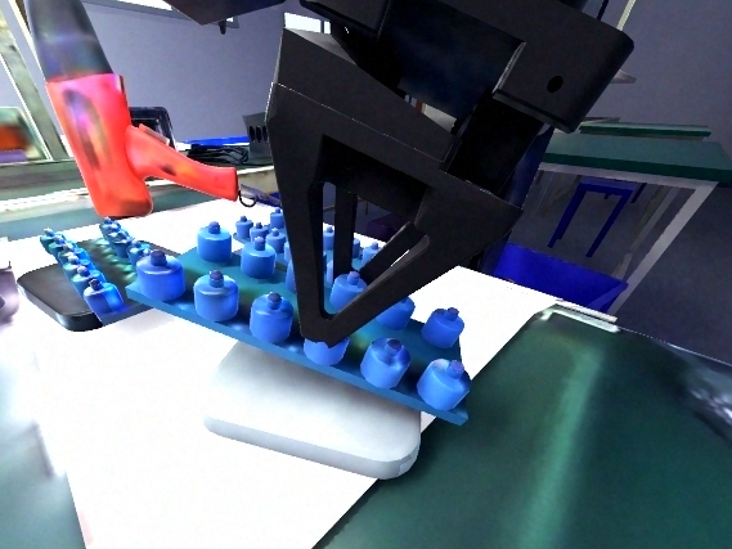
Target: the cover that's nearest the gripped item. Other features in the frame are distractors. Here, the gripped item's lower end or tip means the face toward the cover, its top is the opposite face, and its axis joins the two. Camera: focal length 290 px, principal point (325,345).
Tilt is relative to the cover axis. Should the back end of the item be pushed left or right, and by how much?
Left, 12°
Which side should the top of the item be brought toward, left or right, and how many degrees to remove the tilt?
Left, 12°
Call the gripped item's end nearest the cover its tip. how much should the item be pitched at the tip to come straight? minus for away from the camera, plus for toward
+4°
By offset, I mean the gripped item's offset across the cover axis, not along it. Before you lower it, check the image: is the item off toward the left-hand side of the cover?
Yes
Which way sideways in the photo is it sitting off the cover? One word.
left
